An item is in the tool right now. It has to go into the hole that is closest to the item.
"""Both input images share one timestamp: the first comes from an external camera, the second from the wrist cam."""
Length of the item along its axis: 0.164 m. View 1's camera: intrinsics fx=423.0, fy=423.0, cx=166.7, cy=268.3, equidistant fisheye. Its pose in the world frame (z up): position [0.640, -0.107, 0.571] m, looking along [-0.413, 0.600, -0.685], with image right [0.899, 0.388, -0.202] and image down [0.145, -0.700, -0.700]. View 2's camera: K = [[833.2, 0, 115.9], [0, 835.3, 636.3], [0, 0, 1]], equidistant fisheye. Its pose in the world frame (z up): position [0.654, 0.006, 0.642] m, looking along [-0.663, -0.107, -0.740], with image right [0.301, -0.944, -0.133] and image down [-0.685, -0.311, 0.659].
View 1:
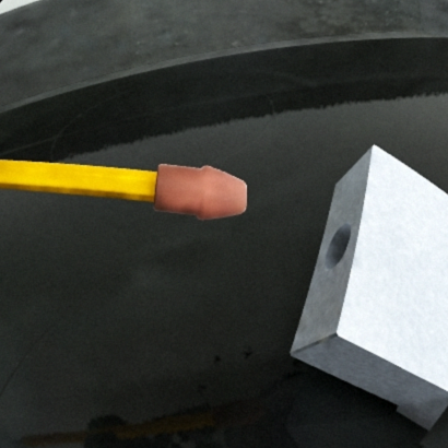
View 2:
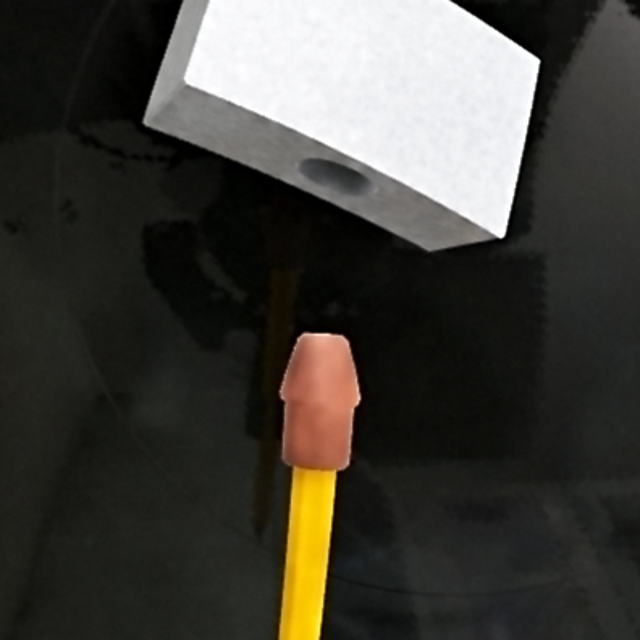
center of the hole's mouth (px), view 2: (336, 177)
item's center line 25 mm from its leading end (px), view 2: (314, 478)
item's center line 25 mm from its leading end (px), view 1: (145, 186)
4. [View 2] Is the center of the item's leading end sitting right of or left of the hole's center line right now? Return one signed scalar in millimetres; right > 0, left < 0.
5.0
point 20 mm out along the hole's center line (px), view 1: (275, 212)
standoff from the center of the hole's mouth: 29.4 mm
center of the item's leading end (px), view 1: (245, 197)
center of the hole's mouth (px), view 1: (337, 246)
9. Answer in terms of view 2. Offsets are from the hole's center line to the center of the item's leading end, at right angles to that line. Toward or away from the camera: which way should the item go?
Away from the camera
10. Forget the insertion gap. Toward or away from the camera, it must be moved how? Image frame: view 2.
Away from the camera
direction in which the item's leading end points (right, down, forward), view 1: [0.99, 0.11, 0.02]
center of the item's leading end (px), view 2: (323, 334)
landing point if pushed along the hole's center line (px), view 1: (343, 250)
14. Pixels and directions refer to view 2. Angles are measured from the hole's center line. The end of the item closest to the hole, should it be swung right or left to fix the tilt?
It should be swung right.
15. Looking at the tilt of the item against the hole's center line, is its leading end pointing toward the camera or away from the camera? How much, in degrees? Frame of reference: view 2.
toward, 15.3°
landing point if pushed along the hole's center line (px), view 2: (365, 181)
